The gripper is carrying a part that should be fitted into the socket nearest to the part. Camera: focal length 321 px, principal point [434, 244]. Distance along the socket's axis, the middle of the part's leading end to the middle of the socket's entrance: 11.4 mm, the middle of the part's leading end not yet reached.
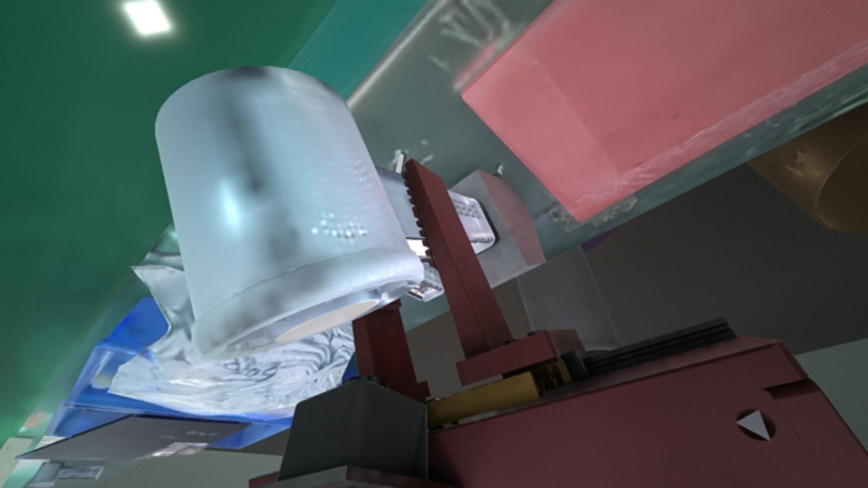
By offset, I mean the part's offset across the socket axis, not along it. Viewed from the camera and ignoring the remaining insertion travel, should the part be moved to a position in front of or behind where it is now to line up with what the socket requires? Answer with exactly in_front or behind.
behind
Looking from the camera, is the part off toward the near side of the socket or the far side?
Near side
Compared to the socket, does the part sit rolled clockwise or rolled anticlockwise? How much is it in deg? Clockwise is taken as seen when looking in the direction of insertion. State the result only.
1 degree clockwise
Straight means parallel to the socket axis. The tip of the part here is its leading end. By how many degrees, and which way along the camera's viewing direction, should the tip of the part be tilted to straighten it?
4° toward the camera
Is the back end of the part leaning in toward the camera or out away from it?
toward
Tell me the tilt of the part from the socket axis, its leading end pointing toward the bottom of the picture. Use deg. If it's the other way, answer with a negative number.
2
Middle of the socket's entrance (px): [470, 230]
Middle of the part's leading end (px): [465, 230]
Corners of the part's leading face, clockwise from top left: [436, 219], [475, 195], [498, 242], [456, 264]
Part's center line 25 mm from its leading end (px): [448, 228]
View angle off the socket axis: 26 degrees
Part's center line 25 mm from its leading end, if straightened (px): [445, 229]
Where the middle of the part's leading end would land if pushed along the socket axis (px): [473, 230]
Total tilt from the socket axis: 4 degrees
